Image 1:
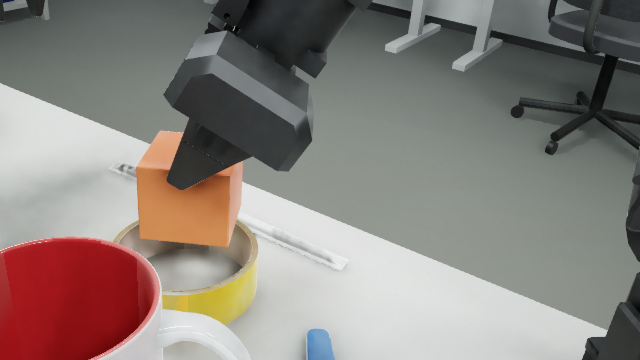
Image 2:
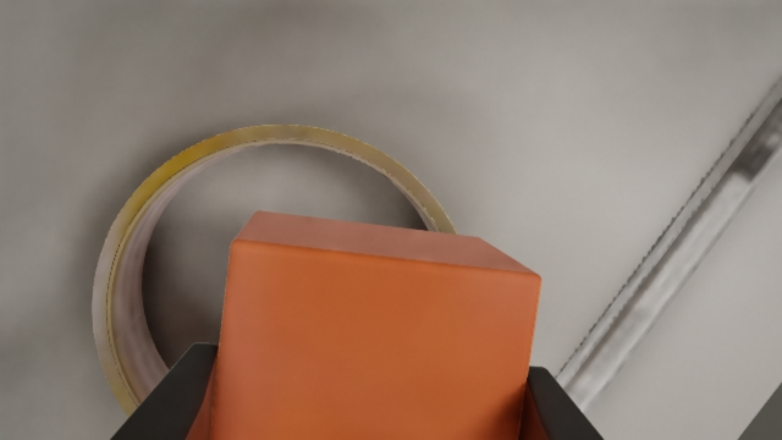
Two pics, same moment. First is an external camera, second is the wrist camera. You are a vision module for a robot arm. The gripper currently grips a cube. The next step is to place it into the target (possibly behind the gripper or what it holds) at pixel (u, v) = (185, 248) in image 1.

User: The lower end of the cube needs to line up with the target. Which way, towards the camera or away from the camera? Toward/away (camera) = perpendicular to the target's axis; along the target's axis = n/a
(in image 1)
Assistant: towards
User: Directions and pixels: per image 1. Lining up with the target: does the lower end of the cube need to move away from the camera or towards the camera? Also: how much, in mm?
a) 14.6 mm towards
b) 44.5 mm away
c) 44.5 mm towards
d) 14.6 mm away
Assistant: a
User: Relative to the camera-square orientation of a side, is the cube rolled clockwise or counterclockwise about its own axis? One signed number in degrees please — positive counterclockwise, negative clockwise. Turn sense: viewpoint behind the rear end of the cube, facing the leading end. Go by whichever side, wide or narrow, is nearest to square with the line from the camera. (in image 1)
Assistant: -13
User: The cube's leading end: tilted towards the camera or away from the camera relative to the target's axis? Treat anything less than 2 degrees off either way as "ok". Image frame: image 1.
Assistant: ok
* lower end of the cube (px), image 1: [193, 221]
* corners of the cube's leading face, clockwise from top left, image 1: [161, 197], [241, 204], [228, 248], [139, 239]
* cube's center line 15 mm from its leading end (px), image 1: [192, 200]
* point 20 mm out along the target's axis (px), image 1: [184, 220]
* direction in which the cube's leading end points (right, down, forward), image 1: [-0.09, 0.88, 0.47]
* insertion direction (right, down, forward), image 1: [-0.09, 0.87, 0.48]
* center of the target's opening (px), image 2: [288, 315]
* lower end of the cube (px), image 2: [354, 339]
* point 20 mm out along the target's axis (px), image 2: [283, 337]
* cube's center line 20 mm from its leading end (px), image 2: [360, 366]
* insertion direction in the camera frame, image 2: [-0.08, -0.11, 0.99]
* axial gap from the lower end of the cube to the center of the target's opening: 9.9 mm
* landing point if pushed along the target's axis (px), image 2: [353, 328]
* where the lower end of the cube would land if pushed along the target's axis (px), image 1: [193, 234]
